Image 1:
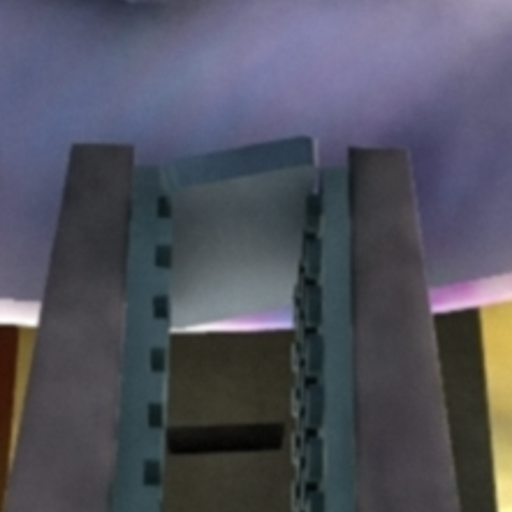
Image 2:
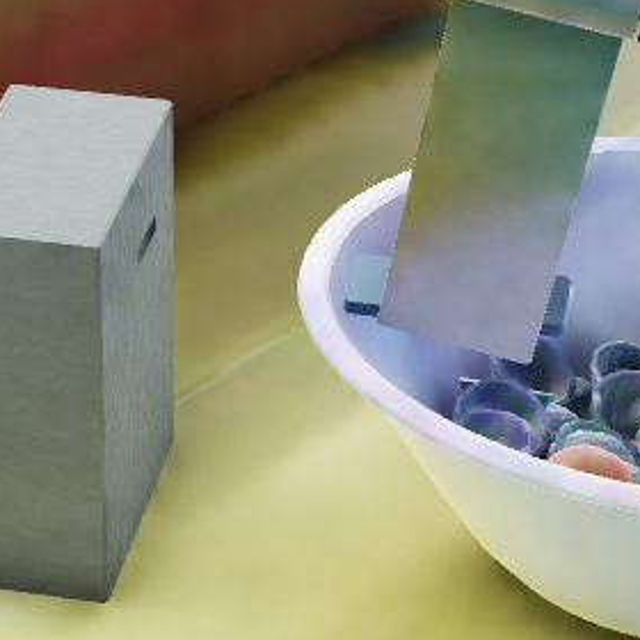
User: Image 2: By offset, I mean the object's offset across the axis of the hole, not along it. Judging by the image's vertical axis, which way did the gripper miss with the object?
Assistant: Down
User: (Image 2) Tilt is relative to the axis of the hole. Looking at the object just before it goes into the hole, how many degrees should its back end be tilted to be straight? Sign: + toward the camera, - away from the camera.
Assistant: -1.7°
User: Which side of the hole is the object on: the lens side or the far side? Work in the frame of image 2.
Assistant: the far side
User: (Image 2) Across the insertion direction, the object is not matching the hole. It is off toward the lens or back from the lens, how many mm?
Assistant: Back from the lens, 1.5 mm.
